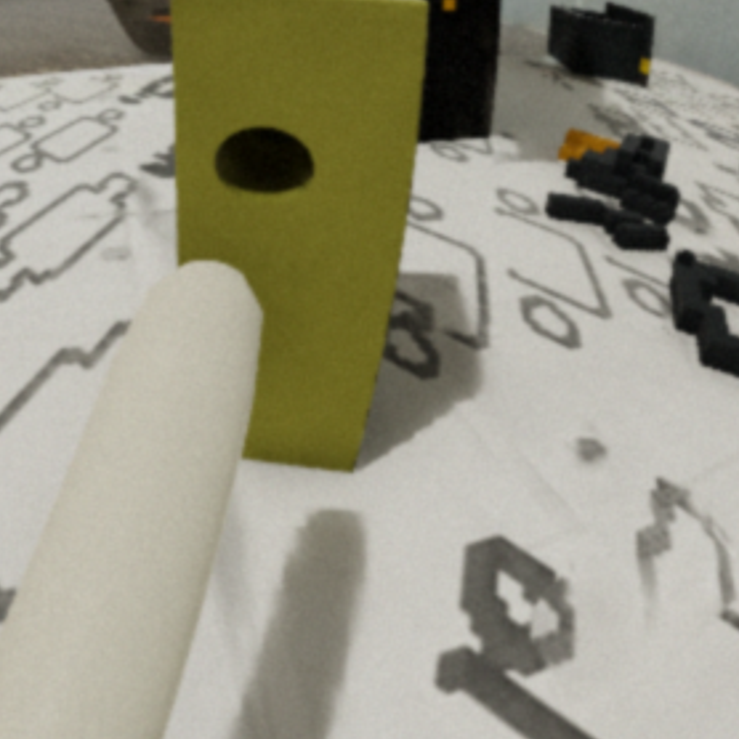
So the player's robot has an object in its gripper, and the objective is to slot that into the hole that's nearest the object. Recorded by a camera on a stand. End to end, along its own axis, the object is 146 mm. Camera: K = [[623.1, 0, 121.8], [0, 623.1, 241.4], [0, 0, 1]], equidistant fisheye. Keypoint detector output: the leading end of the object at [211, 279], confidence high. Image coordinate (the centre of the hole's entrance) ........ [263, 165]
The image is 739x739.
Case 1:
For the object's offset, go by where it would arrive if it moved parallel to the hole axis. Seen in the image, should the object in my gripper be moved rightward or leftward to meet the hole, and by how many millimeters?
Rightward, 1.3 mm
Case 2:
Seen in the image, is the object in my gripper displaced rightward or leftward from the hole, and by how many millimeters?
Leftward, 1.3 mm
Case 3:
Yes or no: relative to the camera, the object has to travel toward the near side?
Yes
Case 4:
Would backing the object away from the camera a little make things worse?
Yes
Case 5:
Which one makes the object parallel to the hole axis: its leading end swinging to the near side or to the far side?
far side
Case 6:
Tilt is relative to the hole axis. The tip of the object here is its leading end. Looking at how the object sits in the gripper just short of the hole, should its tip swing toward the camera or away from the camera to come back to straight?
Its tip should swing 13° away from the camera.
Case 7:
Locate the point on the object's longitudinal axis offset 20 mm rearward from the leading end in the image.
[157, 458]
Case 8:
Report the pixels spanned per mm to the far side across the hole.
6.9
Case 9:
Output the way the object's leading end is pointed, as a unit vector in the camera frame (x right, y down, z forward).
[0.29, -0.63, 0.72]
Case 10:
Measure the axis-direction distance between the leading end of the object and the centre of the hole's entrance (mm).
28.2 mm
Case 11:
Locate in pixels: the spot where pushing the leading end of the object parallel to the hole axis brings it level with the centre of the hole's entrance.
[249, 177]
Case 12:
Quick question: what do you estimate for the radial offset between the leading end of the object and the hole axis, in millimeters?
2.6 mm
